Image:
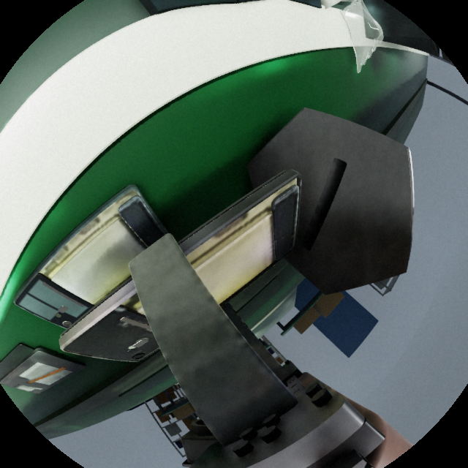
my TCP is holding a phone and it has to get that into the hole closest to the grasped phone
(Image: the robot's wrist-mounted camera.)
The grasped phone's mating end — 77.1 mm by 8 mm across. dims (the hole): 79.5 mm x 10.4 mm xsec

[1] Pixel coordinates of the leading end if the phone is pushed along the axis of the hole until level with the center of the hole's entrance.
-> (314, 206)
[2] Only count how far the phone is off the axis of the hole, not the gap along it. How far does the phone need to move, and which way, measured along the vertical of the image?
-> 5 mm toward the bottom
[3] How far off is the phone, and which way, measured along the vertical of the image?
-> 5 mm toward the top
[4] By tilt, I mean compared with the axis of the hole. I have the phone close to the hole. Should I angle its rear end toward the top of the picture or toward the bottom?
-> Top
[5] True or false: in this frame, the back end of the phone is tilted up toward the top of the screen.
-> False
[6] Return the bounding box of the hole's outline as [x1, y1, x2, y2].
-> [300, 156, 347, 251]
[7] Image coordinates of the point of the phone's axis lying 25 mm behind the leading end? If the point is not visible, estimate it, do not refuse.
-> (268, 236)
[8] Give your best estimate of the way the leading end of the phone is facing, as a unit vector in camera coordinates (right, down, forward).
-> [0.79, -0.58, 0.20]
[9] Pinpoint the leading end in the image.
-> (295, 214)
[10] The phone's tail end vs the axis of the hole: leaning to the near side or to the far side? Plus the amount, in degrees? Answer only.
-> 20° to the far side
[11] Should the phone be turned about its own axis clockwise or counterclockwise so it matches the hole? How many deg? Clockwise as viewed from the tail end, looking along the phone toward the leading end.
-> 1° counterclockwise
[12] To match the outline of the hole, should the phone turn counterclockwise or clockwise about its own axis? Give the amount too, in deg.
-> 1° counterclockwise
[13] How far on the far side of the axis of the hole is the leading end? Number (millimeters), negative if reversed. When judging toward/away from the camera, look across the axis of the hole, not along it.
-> +6
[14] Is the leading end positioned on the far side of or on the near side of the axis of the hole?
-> far side
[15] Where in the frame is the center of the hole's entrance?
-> (322, 209)
